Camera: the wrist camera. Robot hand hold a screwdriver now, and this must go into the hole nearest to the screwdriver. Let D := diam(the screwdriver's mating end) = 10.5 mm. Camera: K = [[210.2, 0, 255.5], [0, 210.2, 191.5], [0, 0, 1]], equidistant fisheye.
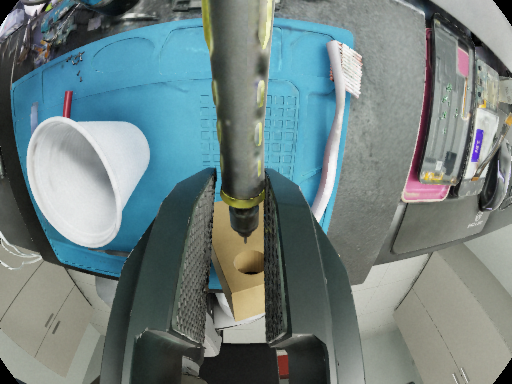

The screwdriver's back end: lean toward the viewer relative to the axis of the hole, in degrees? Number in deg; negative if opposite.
+14

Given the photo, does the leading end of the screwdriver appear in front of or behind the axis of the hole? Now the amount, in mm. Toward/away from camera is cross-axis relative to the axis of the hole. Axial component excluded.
behind, 0.6 mm
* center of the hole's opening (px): (251, 261)
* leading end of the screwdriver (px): (245, 243)
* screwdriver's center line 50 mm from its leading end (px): (241, 126)
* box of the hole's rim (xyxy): [233, 250, 268, 274]
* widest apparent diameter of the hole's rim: 35 px
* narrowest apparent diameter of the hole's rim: 24 px
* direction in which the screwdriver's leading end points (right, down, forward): [-0.01, 0.77, 0.64]
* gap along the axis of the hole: 10.4 mm
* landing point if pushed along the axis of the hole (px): (246, 260)
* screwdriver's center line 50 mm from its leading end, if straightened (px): (242, 117)
